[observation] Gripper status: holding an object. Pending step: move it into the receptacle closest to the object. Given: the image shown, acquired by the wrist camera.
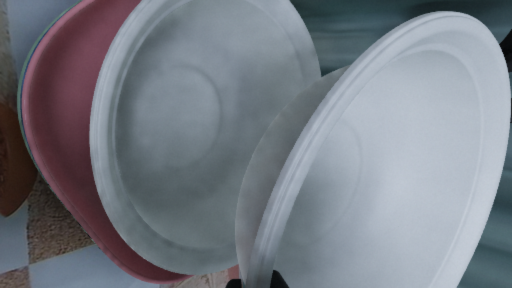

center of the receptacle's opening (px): (240, 128)
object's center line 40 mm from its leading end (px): (404, 225)
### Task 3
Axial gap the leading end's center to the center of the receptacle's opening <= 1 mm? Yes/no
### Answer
no
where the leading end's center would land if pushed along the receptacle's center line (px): (246, 163)
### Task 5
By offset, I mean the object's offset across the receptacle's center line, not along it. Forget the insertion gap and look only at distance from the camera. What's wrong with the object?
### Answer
Too far from the camera.
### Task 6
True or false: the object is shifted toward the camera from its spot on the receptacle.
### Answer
False
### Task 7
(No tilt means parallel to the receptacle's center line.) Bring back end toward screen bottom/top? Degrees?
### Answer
Toward screen top, 9°
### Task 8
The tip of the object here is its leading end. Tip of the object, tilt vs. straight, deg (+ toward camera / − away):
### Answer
-5°
